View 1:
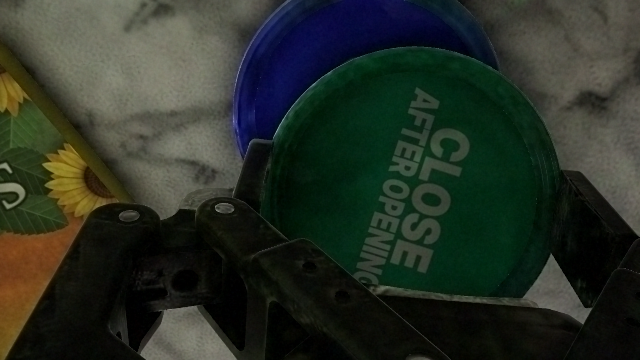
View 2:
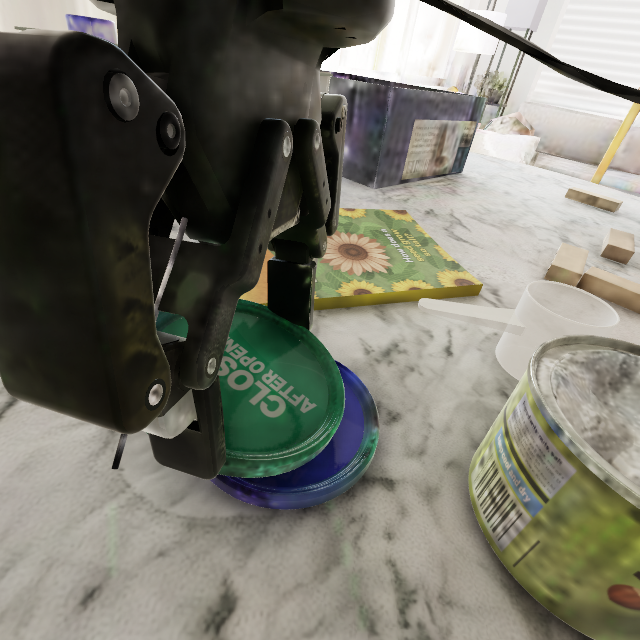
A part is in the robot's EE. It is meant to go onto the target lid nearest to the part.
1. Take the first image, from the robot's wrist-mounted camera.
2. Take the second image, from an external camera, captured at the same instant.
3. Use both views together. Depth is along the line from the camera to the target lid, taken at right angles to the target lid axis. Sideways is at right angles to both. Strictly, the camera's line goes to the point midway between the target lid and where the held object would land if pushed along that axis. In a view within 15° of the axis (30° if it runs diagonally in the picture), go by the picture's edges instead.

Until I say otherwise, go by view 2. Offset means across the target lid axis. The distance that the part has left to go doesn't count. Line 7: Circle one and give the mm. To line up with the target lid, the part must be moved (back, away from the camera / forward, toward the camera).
Back, away from the camera, 3.3 mm

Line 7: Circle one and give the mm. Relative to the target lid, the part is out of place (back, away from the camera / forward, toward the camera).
Forward, toward the camera, 3.3 mm

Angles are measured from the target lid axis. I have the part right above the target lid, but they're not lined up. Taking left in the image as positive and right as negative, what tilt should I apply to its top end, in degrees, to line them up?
15°

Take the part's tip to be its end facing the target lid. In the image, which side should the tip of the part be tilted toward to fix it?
Right

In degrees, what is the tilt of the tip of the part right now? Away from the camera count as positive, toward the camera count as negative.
+2°

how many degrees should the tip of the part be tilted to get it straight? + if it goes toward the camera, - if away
+2°

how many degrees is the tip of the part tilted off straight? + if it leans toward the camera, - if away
-2°

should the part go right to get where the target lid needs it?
yes
